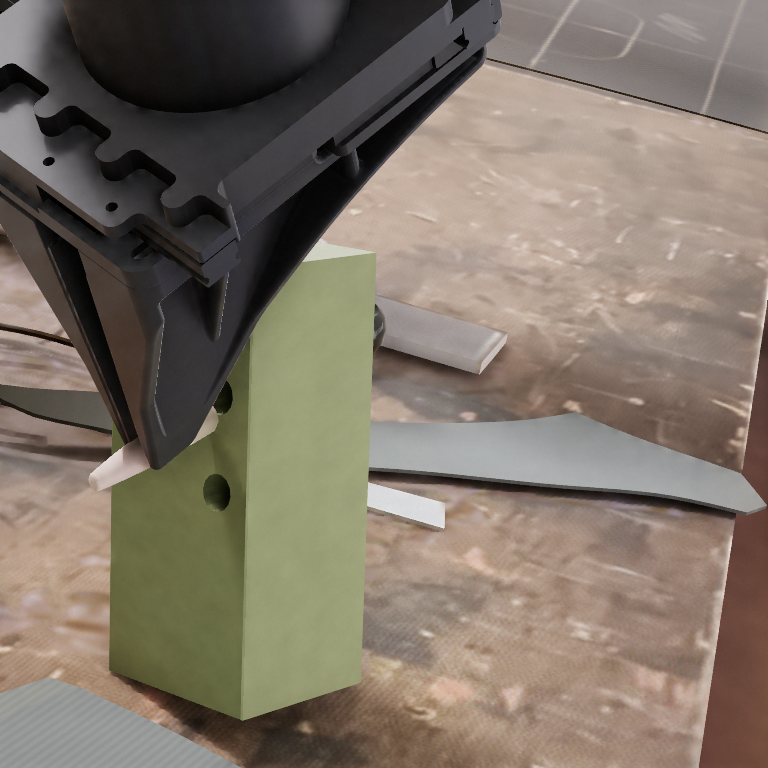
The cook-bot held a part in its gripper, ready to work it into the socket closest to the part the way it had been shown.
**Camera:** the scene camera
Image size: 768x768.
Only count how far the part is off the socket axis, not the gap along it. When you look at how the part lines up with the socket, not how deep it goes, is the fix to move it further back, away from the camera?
No

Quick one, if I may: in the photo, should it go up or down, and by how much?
Up, 4 mm

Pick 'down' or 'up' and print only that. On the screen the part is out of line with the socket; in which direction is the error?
down

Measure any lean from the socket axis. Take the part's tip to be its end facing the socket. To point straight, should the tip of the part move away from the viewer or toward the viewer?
away

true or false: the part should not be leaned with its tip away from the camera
false

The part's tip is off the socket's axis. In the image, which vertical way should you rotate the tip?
Down

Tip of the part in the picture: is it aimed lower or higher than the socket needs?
higher

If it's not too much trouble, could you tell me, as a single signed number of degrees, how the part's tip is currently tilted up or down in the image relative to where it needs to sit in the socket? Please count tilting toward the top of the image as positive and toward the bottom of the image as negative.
+18°
